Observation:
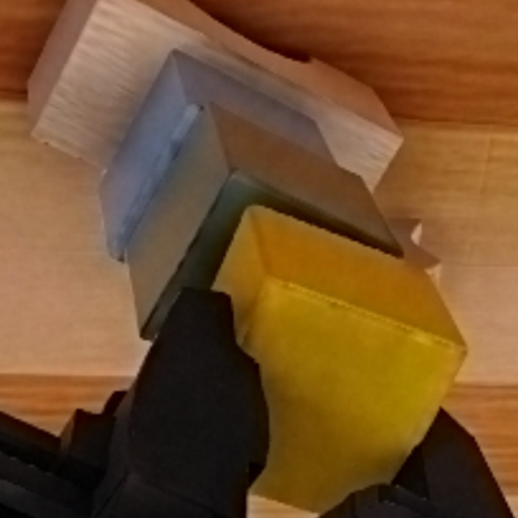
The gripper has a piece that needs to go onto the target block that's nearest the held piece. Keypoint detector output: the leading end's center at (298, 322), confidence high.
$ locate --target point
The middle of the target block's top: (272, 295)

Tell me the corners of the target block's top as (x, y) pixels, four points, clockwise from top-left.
(231, 167), (409, 253), (309, 410), (135, 338)
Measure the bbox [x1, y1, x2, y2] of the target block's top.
[135, 167, 409, 410]
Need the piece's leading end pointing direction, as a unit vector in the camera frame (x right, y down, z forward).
[-0.15, -0.48, 0.86]
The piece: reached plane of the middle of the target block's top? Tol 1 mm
No
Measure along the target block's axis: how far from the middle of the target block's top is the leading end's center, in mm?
5 mm
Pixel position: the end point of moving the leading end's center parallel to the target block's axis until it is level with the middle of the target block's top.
(293, 308)
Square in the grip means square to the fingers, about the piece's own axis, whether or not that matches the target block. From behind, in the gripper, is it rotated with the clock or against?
against
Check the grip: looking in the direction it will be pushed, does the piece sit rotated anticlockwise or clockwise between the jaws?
It sits rotated anticlockwise between the jaws.
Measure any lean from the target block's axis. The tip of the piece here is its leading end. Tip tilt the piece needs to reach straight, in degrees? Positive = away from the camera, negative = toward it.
-5°
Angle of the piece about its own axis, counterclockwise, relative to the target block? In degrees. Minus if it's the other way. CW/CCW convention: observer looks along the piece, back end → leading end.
6
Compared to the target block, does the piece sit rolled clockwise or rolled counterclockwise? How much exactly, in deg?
Counterclockwise, 6°
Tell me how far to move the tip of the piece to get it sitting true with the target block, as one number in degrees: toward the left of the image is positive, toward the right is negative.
2°
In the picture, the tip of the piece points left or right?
right
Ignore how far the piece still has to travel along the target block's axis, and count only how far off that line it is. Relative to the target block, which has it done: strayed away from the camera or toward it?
away
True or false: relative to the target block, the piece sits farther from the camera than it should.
True
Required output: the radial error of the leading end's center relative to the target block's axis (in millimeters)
4 mm
